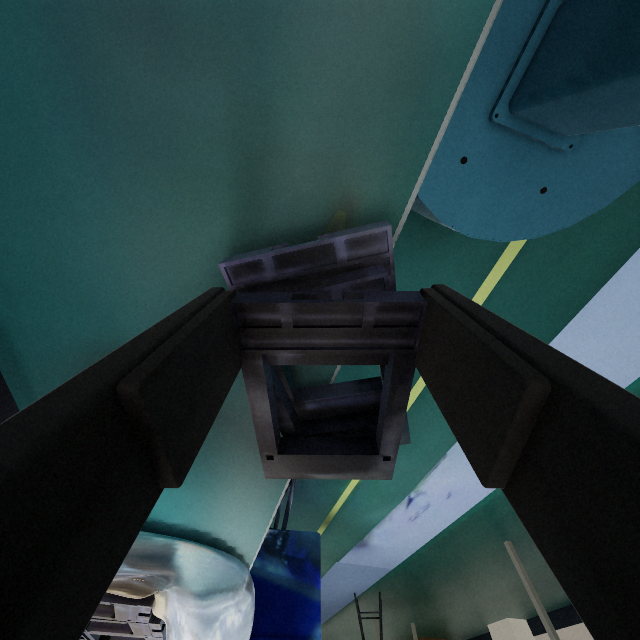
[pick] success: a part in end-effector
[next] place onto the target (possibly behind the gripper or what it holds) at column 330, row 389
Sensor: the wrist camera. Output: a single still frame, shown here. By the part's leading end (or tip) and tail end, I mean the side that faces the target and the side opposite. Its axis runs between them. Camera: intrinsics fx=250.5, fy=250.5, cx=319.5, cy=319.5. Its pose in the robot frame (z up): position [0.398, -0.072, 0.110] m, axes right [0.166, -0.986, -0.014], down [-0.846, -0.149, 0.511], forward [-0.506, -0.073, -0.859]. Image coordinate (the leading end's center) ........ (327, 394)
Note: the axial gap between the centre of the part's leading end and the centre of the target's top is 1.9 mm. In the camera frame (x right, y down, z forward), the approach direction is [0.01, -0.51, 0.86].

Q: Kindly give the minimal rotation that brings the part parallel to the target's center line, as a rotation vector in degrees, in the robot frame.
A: [1, -2, 0]

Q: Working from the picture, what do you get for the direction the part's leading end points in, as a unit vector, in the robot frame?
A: [-0.04, -0.01, -1.00]

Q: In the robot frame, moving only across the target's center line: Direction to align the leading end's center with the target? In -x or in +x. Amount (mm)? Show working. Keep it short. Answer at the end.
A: Move right ≈ 0.9 mm, along [0.20, -0.98, 0.00]
Move away from the camera ≈ -0.3 mm, along [-0.98, -0.20, 0.00]
x: 0.9 × 0.2 + -0.3 × -0.98 = 0.5 mm
=> +x, 0.5 mm

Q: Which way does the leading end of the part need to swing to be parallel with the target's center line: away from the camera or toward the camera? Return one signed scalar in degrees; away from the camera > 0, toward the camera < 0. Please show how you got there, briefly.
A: If it were straight, the part would be seen about 47° from end-on
It's seen about 45° from end-on
Its tail end leans 47 - 45 = 2° toward the camera, so its leading end points away from the camera
=> -2

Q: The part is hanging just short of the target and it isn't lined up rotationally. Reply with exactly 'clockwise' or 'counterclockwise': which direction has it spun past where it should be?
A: clockwise

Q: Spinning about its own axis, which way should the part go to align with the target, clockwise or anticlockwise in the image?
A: It should go anticlockwise.

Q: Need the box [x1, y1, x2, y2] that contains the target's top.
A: [214, 271, 411, 460]

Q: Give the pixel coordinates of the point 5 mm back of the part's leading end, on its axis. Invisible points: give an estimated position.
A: (327, 405)

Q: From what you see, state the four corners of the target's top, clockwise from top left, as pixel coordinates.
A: (214, 312), (389, 271), (411, 443), (294, 460)

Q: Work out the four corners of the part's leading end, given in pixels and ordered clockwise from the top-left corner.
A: (236, 292), (419, 290), (388, 461), (268, 460)

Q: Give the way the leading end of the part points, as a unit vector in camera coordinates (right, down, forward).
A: [0.02, -0.48, 0.88]

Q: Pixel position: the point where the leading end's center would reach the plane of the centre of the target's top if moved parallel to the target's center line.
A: (327, 390)

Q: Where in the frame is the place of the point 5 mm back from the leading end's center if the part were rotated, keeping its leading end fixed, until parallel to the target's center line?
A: (327, 405)

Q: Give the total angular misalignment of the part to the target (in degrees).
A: 2°
